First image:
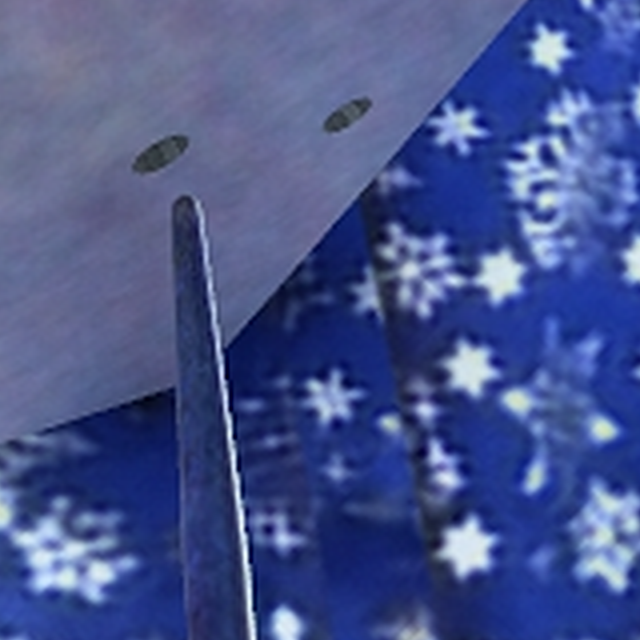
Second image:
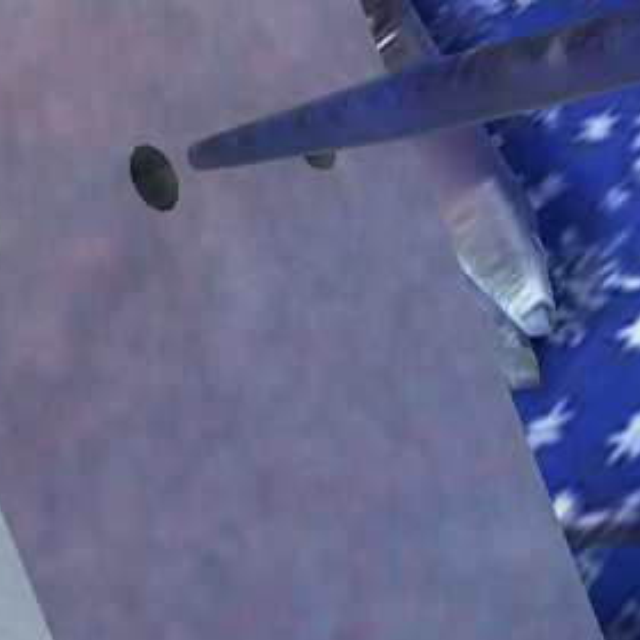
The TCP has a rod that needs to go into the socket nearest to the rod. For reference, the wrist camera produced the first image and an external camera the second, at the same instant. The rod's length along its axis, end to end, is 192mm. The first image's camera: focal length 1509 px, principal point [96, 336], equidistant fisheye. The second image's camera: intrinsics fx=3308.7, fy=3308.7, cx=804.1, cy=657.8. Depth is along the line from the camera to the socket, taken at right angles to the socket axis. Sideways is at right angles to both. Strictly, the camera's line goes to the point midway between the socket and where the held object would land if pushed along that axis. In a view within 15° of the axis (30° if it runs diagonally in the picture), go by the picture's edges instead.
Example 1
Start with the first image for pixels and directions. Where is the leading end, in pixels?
[184, 193]

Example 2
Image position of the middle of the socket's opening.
[160, 154]

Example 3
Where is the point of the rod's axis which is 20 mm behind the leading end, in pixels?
[205, 430]

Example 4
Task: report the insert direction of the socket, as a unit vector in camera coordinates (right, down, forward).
[-0.46, -0.83, 0.32]

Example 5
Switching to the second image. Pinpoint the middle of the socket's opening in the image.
[154, 178]

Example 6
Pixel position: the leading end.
[192, 158]

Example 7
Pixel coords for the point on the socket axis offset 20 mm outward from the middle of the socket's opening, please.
[363, 86]

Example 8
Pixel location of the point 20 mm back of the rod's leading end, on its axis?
[336, 121]

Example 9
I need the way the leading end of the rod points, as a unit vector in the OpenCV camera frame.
[-0.63, 0.01, 0.77]

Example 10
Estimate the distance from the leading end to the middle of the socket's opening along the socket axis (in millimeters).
4.0

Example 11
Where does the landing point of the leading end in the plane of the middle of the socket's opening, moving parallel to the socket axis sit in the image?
[152, 175]

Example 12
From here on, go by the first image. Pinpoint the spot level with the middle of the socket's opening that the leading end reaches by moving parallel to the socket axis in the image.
[160, 153]

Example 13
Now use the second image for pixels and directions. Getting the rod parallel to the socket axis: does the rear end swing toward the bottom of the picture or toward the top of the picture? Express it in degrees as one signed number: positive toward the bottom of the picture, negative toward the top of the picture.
-5

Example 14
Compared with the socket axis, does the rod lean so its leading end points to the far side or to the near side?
Far side

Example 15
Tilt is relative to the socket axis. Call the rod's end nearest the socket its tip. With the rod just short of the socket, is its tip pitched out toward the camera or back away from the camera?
Back away from the camera
